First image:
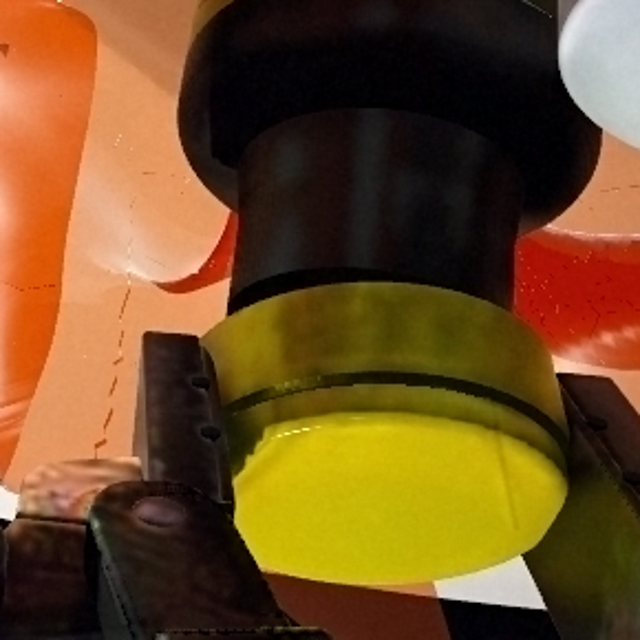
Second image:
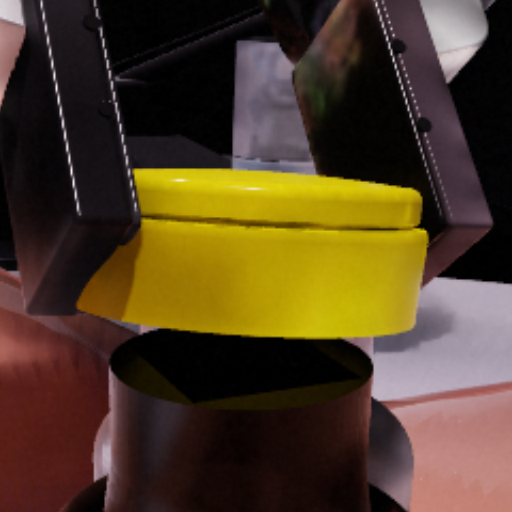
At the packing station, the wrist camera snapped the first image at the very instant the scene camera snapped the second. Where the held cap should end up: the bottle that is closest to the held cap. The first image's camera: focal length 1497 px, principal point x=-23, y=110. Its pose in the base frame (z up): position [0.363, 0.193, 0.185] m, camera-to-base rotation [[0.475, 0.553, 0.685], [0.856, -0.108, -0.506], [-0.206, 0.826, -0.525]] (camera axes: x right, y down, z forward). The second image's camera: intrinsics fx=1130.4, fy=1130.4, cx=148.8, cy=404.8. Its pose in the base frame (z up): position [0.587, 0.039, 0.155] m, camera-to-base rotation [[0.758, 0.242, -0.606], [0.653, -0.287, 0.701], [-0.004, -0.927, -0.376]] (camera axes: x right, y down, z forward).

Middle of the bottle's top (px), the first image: x=366, y=334
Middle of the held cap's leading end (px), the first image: x=363, y=384
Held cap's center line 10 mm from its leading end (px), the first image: x=370, y=466
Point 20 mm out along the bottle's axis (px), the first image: x=353, y=506
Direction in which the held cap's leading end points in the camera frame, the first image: [0.09, -0.76, 0.65]
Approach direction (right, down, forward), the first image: [0.21, -0.83, 0.52]
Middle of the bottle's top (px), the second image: x=240, y=360
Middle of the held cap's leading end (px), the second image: x=242, y=310
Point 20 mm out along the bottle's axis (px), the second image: x=245, y=192
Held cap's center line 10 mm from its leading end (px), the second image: x=248, y=224
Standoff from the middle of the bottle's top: 6.1 mm
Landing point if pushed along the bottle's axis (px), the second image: x=240, y=359
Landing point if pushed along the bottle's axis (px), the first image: x=367, y=334
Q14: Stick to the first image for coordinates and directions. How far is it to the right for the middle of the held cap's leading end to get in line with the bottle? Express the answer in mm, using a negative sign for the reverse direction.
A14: -0.1
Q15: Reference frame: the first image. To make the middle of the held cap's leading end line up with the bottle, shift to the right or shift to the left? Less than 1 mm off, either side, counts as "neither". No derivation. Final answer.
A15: neither
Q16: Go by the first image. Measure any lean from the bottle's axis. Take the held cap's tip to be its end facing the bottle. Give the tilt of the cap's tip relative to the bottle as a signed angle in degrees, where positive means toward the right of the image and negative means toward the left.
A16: -7.9°
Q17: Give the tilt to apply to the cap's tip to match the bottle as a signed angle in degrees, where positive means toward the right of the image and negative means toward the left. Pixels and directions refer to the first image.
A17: +7.9°
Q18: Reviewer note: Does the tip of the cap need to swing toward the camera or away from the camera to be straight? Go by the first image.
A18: The tip needs to swing 6.9° toward the camera.
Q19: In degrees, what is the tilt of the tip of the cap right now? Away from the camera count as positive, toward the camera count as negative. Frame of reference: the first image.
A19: +6.9°
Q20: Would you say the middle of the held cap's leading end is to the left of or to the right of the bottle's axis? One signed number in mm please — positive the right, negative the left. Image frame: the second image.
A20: 0.0
